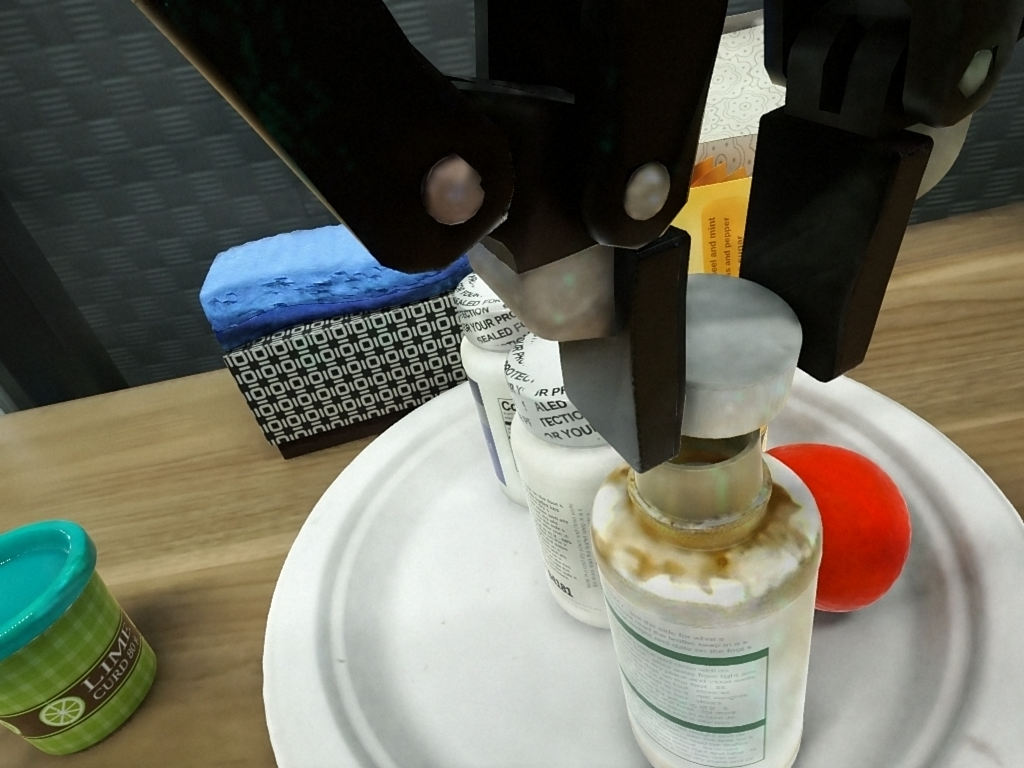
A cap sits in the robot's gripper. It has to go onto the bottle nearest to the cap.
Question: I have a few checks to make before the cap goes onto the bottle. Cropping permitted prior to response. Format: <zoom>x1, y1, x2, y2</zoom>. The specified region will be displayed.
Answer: <zoom>540, 250, 840, 550</zoom>
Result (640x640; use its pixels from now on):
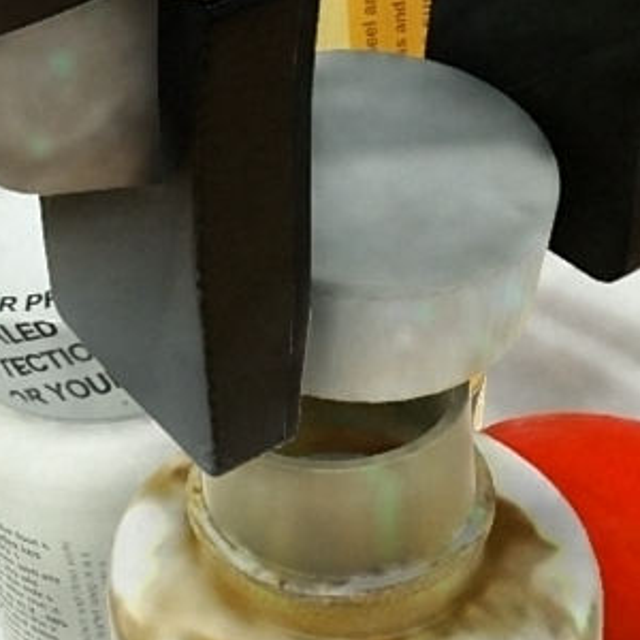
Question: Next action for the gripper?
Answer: Swing the cap's back end 8° to the left and 11° further from the camera, pivoting on its bottom. Move the cap 0.15 cm to the left and 0.07 cm nearer to the camera. Then guide it straight on.
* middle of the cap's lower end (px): [343, 268]
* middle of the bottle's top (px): [328, 379]
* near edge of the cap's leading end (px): [346, 405]
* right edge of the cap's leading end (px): [531, 276]
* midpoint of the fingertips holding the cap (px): [362, 296]
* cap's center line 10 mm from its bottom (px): [358, 169]
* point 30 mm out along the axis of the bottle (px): [309, 38]
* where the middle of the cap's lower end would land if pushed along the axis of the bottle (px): [348, 373]
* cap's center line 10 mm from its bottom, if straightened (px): [338, 155]
